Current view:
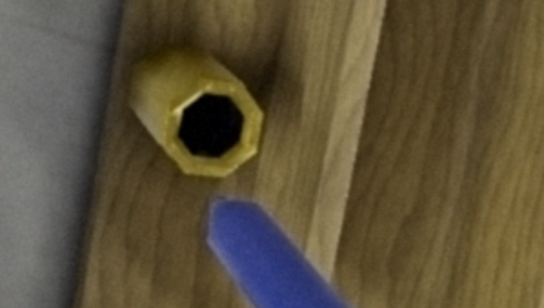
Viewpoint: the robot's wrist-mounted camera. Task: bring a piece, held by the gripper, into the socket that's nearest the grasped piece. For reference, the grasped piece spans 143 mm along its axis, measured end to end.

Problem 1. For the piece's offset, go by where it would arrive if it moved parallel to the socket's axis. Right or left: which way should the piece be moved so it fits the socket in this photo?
right
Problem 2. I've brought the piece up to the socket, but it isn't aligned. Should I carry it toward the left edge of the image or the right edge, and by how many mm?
The right edge, 2.0 mm
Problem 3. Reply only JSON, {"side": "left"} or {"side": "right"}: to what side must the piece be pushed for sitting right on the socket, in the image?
{"side": "right"}
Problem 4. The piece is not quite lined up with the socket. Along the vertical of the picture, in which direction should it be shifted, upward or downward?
Upward
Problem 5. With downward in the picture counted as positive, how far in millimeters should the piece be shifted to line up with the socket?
-10.3 mm
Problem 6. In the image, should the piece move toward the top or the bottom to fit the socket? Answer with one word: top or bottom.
top
